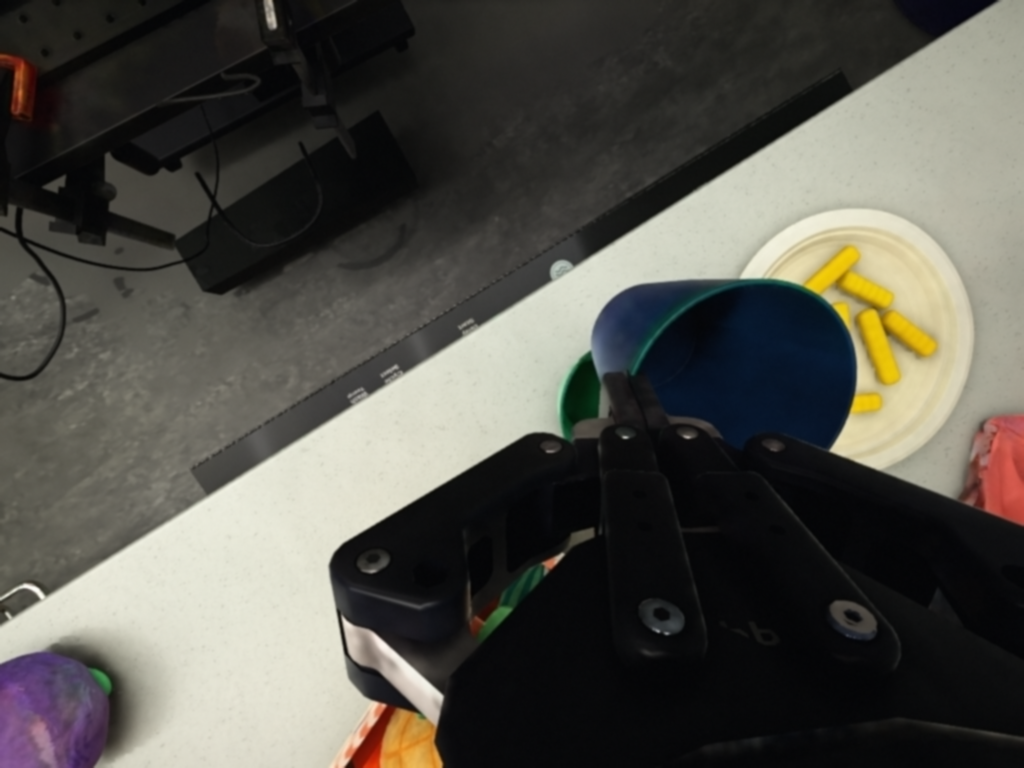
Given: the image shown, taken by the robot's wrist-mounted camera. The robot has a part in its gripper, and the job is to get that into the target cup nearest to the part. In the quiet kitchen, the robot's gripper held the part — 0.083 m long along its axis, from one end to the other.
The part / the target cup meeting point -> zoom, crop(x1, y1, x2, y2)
crop(430, 40, 940, 550)
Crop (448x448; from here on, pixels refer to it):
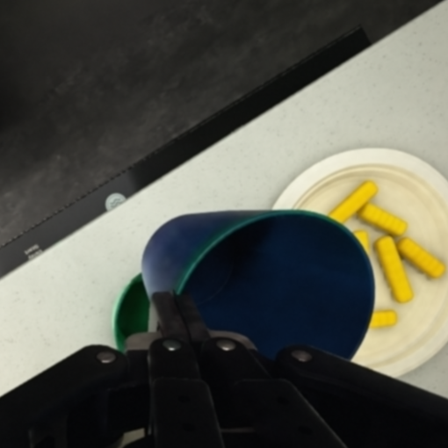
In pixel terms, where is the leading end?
[188, 262]
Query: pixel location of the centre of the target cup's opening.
[180, 326]
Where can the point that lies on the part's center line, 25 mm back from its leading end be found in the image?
[207, 275]
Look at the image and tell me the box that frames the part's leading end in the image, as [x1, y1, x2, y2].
[140, 212, 234, 308]
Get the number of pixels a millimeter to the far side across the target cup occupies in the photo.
1.7
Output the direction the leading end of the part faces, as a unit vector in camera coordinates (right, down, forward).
[-0.14, -0.33, 0.93]
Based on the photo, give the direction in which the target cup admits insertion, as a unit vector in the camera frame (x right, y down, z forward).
[-0.09, -0.07, 0.99]
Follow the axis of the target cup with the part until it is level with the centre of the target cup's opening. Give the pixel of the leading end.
[174, 262]
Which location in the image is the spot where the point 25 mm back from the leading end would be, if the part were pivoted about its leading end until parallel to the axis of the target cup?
[205, 261]
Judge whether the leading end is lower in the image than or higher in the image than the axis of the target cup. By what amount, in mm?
Higher, 35.5 mm
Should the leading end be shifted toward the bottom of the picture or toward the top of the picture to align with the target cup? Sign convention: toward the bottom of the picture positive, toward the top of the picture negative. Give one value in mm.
35.5
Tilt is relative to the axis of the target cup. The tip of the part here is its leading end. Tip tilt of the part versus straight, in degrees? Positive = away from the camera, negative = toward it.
-6°
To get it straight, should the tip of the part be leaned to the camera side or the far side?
Lean it 6° to the far side.
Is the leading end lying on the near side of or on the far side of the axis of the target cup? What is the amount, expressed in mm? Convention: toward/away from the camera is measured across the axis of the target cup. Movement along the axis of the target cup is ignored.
Near side, 10.9 mm
